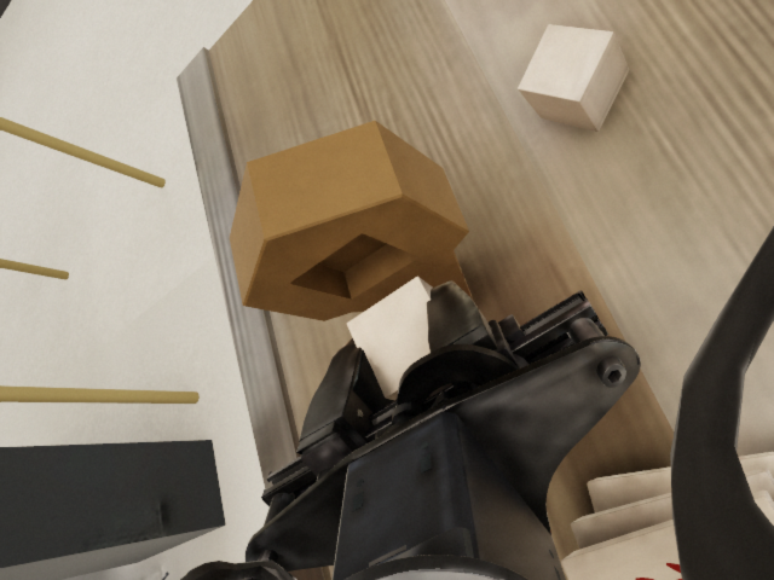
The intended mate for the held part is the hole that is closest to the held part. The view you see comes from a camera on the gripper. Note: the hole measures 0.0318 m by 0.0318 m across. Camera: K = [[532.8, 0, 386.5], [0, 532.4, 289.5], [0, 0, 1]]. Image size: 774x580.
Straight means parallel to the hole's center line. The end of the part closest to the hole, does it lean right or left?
It leans left.
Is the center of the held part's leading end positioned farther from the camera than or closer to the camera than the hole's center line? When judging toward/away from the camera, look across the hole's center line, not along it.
Farther
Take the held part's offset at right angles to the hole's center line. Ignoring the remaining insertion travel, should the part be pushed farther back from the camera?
No.
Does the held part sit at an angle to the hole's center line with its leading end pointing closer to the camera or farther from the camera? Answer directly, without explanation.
Farther
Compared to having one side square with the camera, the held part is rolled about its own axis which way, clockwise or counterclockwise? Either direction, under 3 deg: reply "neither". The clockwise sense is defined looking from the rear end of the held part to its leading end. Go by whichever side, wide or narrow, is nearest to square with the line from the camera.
Counterclockwise
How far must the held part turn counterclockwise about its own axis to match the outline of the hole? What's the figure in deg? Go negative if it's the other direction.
11
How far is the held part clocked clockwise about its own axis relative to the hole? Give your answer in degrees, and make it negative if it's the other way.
11
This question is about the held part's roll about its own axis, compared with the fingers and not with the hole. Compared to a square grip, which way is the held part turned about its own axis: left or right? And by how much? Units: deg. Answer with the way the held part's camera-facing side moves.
0 deg
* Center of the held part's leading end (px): (399, 310)
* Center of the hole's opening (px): (356, 270)
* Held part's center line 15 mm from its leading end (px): (418, 347)
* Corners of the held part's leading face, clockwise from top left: (345, 323), (417, 275), (448, 298), (384, 339)
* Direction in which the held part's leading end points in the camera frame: [-0.40, -0.80, 0.45]
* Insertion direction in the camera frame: [-0.28, -0.87, 0.40]
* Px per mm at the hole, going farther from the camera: 1.4
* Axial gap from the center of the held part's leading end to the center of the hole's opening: 13.6 mm
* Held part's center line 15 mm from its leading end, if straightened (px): (412, 350)
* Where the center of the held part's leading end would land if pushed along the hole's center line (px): (388, 276)
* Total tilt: 8 deg
